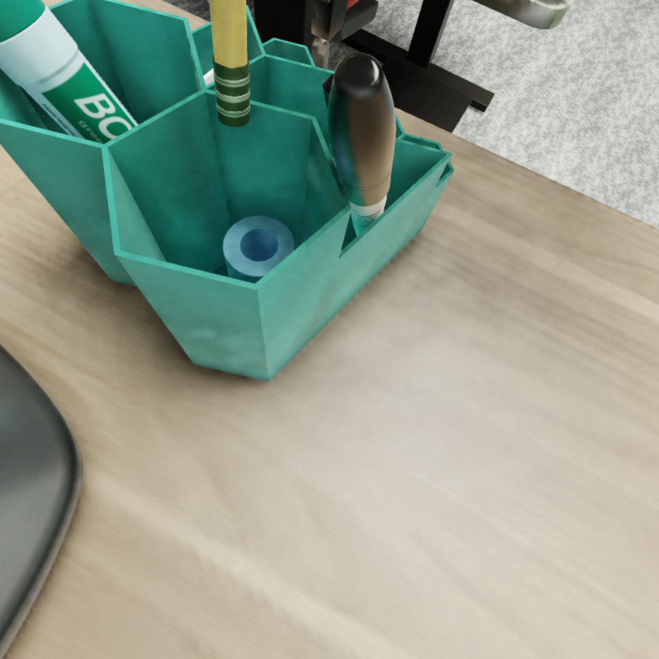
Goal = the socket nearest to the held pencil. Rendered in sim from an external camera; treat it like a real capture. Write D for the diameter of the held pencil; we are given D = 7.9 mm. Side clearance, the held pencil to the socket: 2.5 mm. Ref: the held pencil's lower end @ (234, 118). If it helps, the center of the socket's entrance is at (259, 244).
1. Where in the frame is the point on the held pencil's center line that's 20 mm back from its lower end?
(229, 33)
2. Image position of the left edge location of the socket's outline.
(239, 246)
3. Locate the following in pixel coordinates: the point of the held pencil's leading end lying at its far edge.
(232, 108)
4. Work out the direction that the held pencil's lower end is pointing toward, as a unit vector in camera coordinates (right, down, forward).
[-0.17, 0.57, 0.81]
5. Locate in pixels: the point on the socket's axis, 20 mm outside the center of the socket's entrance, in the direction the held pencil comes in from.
(255, 211)
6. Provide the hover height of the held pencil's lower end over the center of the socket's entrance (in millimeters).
49.2 mm
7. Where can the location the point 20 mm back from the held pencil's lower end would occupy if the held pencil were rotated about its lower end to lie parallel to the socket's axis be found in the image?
(223, 41)
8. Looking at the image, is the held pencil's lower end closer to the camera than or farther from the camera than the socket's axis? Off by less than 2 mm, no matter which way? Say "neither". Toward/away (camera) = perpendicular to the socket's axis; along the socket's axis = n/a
Farther
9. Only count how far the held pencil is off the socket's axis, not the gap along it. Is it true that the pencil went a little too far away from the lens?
Yes
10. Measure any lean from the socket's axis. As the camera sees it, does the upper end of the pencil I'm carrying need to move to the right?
No
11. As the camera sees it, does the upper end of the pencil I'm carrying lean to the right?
Yes
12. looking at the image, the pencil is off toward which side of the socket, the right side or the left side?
the left side
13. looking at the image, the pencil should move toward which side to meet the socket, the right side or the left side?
the right side
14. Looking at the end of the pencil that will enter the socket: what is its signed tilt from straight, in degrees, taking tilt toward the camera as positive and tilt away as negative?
8°
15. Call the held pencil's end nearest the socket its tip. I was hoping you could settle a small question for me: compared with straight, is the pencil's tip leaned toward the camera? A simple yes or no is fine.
Yes
